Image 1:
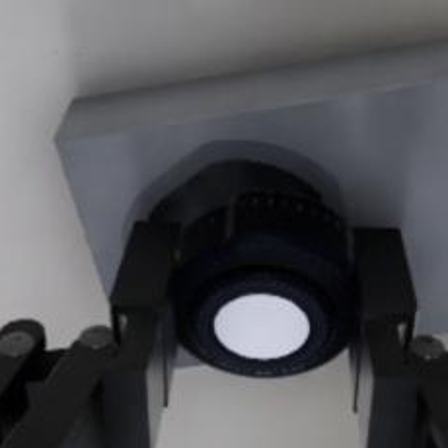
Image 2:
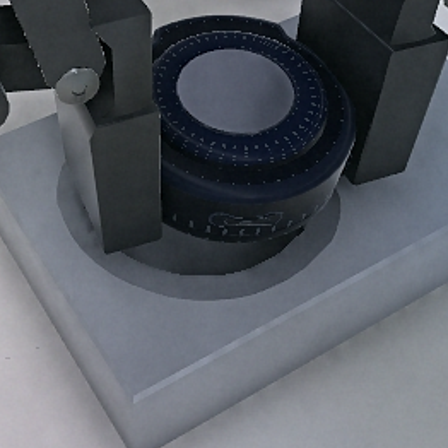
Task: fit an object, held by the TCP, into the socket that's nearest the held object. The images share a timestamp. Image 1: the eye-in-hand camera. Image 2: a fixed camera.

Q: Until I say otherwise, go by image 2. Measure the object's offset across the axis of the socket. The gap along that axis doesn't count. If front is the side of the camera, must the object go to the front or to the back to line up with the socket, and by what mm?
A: To the front, 2 mm.

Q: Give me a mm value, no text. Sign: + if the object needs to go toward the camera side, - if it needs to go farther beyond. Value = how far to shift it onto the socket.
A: 2

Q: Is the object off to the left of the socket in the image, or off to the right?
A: It's off to the right.

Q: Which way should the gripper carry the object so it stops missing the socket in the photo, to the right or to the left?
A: It should carry it to the left.

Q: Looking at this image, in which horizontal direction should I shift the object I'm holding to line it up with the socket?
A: To the left.

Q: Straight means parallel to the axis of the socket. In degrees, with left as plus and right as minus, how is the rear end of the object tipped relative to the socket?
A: -4°

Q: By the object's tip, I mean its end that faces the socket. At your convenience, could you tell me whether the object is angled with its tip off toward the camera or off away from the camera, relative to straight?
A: Away
